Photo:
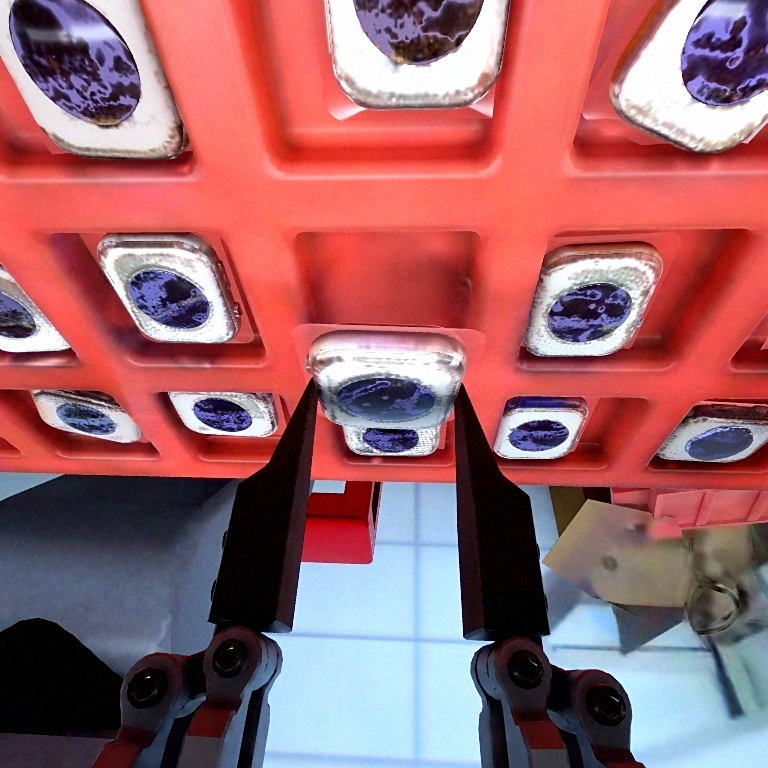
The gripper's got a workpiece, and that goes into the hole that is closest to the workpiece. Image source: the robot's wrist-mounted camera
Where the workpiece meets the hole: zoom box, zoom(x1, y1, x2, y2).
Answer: zoom(220, 180, 580, 540)
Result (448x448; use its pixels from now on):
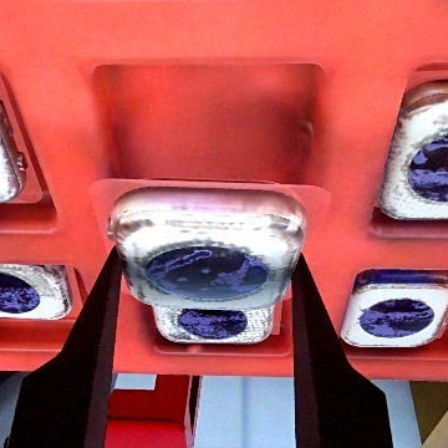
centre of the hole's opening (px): (210, 160)
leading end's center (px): (208, 234)
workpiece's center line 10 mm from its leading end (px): (207, 275)
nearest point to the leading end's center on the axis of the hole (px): (205, 251)
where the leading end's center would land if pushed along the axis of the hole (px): (213, 143)
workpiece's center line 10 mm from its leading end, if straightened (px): (206, 270)
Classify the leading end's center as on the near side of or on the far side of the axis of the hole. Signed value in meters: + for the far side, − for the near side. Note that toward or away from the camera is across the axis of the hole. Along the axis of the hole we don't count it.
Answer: -0.0059
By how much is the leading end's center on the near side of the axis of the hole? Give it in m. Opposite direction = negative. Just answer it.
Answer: 0.0059
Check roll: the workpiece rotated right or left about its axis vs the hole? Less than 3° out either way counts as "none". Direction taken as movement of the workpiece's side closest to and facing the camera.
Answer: right
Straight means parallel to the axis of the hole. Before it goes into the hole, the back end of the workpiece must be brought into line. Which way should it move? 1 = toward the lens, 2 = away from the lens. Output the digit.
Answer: 1
